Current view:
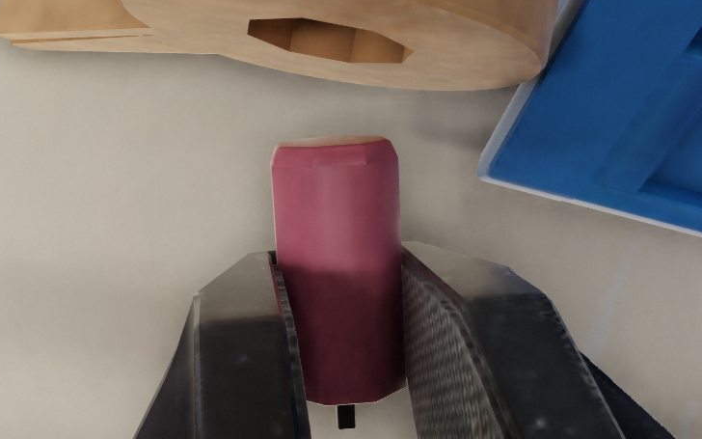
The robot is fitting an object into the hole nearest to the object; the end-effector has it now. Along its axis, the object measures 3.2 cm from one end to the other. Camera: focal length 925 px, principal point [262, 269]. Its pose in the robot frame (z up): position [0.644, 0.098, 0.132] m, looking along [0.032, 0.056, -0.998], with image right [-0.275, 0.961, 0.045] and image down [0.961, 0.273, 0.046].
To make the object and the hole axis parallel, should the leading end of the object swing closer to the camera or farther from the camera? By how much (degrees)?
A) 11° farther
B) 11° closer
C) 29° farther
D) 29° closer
A
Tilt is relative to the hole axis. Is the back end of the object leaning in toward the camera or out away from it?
away
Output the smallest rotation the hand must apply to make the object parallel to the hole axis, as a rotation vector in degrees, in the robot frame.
[1, -10, -14]
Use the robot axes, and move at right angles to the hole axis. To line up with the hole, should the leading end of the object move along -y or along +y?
-y
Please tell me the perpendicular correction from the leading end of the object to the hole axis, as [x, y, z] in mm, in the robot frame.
[0.3, -2.7, 6.7]
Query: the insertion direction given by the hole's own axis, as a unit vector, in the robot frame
[-0.99, -0.10, 0.00]
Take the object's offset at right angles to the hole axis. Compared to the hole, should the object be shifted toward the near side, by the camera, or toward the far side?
Toward the near side, 7 mm.
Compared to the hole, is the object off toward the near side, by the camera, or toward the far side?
Toward the far side, 7 mm.
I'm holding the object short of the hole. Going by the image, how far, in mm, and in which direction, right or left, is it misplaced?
2 mm, right
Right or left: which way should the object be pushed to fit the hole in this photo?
It should be pushed to the left.
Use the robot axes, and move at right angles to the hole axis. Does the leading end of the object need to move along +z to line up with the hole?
Yes
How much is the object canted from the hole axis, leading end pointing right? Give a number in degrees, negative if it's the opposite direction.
-13
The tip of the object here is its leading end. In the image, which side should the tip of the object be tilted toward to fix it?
Right
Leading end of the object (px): [331, 140]
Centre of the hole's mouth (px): [328, 42]
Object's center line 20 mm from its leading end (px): [340, 324]
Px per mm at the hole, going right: 10.3
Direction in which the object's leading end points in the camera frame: [-0.07, -0.97, -0.21]
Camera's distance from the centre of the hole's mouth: 9.3 cm
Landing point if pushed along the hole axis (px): [345, 59]
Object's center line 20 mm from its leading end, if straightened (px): [298, 327]
